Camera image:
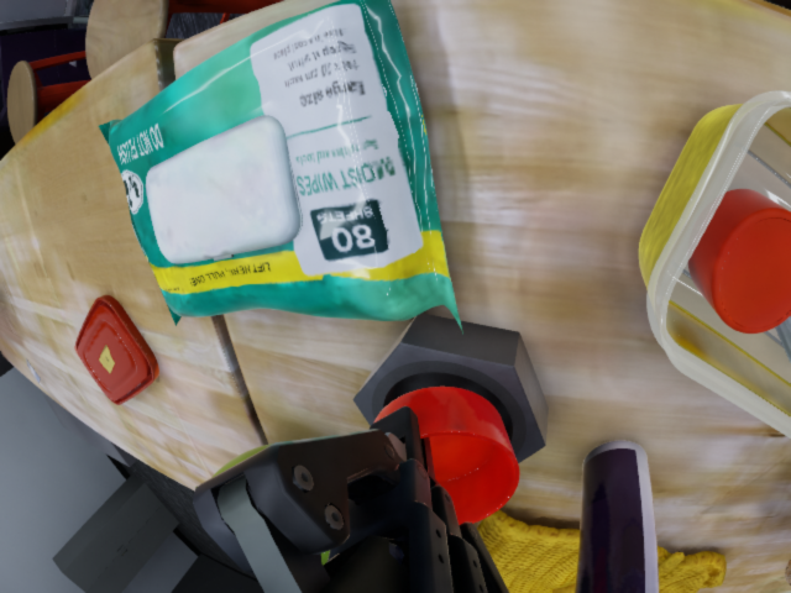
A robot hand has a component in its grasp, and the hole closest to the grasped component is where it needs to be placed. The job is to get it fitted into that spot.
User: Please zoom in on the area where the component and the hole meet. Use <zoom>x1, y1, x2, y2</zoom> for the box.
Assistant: <zoom>280, 260, 570, 550</zoom>
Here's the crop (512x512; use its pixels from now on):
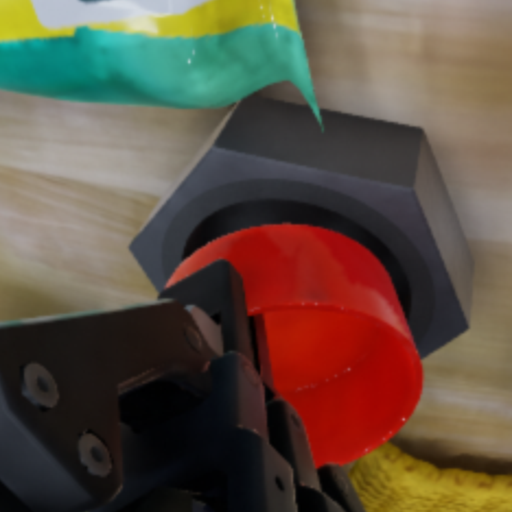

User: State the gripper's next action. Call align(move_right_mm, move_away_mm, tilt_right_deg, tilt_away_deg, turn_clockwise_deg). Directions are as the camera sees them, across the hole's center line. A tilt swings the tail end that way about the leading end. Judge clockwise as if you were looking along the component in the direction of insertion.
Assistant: align(2.1, 8.5, -18, 9, 0)

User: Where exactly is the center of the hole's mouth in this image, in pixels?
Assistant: (292, 292)

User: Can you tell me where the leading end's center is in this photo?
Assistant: (277, 315)

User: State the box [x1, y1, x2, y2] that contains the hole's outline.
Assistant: [181, 199, 411, 367]

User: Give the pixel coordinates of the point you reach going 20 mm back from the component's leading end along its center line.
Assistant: (282, 363)

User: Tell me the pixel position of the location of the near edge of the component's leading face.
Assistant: (304, 222)

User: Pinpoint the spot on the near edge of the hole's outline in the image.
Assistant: (323, 207)

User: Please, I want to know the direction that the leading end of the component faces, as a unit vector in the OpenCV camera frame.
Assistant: [0.02, -0.38, 0.93]

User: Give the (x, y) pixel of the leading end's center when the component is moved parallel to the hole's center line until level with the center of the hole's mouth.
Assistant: (292, 273)

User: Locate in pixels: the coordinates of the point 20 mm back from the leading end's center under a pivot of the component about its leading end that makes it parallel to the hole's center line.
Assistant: (257, 364)
